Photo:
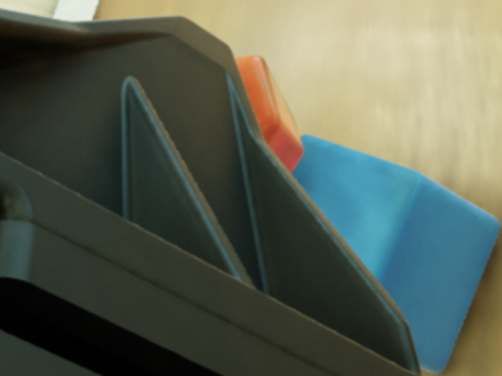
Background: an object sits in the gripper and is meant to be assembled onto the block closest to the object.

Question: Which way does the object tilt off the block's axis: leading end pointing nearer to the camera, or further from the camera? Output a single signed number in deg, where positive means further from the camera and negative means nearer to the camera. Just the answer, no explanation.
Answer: -5

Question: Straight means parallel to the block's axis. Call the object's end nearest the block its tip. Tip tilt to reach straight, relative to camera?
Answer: 5° away from the camera.

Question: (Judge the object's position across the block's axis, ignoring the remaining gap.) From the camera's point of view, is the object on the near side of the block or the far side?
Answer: The far side.

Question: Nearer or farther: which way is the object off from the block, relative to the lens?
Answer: Farther
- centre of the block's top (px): (321, 227)
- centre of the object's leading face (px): (273, 154)
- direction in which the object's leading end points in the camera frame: [0.75, 0.43, 0.51]
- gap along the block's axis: 6 mm
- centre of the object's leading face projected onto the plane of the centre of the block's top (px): (292, 163)
